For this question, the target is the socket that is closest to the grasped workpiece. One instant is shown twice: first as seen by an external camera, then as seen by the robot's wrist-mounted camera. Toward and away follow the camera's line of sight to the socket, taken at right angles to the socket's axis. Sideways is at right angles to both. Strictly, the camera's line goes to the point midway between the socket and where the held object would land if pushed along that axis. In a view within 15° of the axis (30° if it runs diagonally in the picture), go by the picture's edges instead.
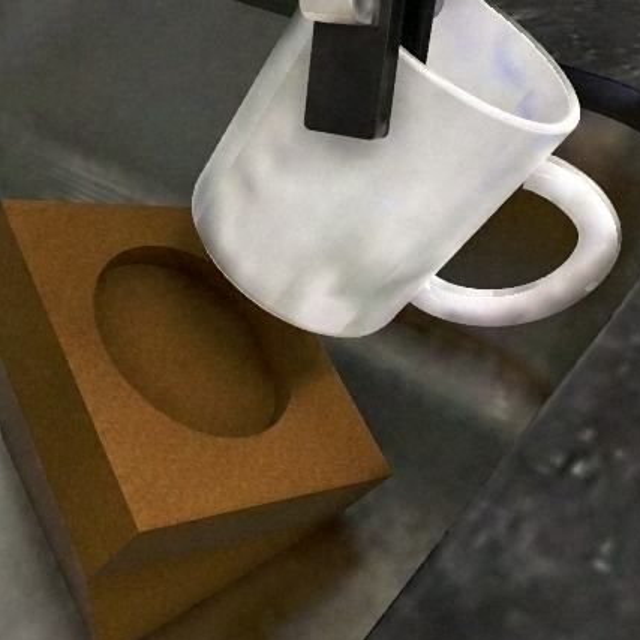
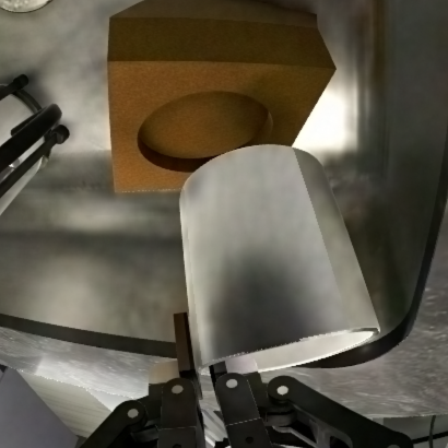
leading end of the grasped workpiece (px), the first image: [291, 252]
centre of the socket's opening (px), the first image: [197, 336]
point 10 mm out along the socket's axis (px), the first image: [212, 319]
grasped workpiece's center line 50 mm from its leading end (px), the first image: [378, 136]
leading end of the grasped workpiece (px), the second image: [252, 187]
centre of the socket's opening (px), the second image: [205, 137]
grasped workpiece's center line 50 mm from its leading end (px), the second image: [272, 276]
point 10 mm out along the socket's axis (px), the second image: [208, 151]
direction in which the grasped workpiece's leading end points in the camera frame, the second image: [-0.17, -0.83, 0.52]
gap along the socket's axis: 38 mm
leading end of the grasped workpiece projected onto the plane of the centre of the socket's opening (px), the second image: [239, 129]
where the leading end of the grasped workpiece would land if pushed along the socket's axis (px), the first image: [229, 318]

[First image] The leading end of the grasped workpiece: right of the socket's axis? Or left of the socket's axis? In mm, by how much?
right, 4 mm

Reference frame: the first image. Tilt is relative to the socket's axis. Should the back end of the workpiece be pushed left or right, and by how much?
Right, 5.2°

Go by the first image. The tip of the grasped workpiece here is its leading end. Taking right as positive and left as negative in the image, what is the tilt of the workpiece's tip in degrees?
5.2°

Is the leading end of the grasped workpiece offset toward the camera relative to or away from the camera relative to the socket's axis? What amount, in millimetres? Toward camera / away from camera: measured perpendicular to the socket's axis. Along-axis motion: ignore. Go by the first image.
away, 19 mm

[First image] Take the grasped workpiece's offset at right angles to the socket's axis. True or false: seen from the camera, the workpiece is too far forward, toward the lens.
False

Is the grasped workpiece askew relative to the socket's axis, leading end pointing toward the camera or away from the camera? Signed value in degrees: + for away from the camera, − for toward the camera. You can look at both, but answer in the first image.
-0.9

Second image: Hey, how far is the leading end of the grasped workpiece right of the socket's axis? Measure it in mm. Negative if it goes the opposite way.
20

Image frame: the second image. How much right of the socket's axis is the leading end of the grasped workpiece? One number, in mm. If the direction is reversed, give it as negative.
20
